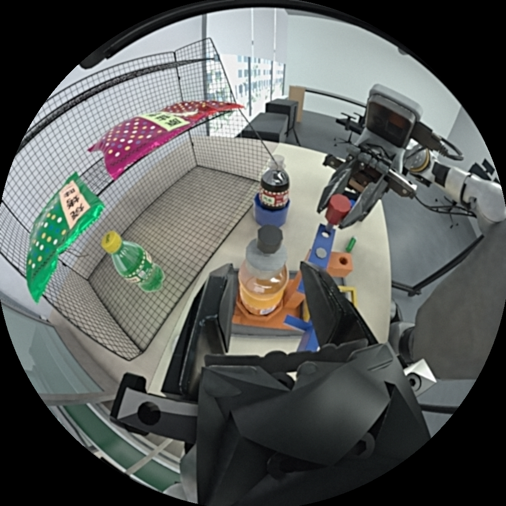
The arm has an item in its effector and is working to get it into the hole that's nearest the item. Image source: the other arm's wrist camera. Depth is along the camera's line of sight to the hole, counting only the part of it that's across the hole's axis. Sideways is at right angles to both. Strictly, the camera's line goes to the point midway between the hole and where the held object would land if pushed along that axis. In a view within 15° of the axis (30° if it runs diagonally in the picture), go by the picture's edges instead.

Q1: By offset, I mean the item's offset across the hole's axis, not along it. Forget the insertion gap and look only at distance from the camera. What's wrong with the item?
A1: Too far from the camera.

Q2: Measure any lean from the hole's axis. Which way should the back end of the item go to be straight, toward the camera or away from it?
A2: Away from the camera, by 9°.

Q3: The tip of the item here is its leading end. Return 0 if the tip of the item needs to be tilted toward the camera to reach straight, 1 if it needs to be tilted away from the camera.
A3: 0

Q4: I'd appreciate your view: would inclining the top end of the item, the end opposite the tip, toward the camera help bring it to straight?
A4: No
